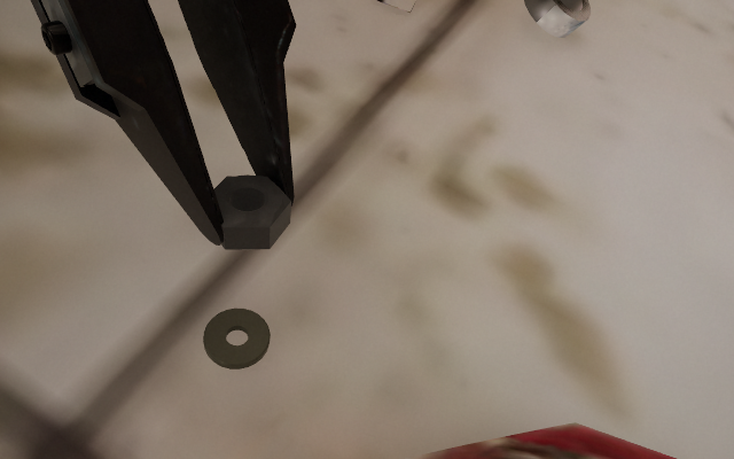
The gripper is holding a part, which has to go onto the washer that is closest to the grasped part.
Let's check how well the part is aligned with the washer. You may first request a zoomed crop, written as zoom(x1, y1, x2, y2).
zoom(120, 140, 400, 420)
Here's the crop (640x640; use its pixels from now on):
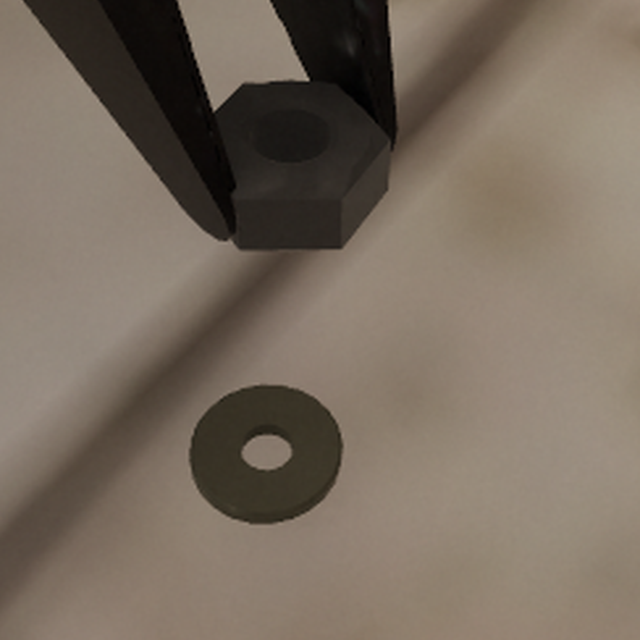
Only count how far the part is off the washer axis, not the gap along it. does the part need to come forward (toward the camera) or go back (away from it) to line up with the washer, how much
forward, 7.0 mm
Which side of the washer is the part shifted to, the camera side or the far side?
The far side, 7.0 mm.
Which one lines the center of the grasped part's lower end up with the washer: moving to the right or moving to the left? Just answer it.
Left
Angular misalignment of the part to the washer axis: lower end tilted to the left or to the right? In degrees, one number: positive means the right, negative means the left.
2.6
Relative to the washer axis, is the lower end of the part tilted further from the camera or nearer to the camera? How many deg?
Nearer, 5.6°
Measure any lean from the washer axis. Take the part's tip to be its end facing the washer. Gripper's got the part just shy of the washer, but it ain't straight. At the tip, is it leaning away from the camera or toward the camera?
Toward
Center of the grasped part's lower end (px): x=292, y=196
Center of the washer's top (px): x=267, y=446
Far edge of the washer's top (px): x=269, y=382
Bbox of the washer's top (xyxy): [190, 382, 342, 515]
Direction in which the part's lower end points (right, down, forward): [-0.12, 0.70, 0.70]
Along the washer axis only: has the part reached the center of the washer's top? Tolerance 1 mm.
No
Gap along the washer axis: 33.5 mm
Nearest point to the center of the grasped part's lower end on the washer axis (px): x=271, y=257
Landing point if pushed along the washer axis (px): x=284, y=390
